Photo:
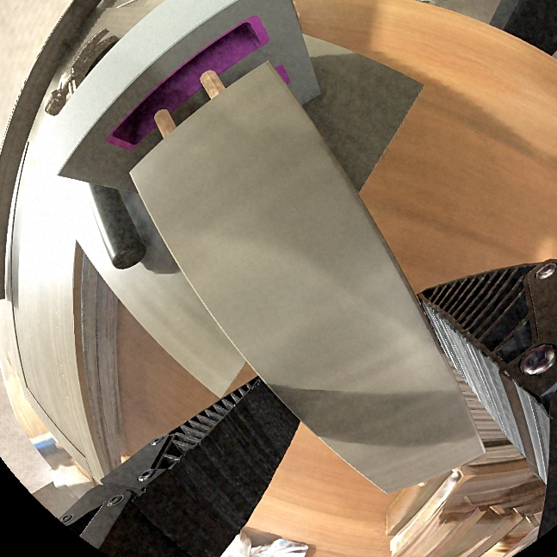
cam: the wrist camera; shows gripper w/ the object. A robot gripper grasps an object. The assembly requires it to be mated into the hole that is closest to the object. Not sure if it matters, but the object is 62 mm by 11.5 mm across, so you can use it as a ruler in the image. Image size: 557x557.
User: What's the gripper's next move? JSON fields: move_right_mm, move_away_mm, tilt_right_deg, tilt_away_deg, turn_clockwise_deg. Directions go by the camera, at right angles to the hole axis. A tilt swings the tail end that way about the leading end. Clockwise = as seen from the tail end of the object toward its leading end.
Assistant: {"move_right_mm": 0.9, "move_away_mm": -0.4, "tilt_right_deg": -3, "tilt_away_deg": -12, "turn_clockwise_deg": 1}
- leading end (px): [182, 94]
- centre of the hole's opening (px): [181, 85]
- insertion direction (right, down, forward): [-0.51, -0.85, 0.14]
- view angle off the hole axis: 42.0 degrees
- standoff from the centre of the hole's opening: 4.2 mm
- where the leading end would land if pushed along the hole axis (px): [179, 87]
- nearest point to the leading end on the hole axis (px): [184, 92]
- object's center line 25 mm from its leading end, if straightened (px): [205, 143]
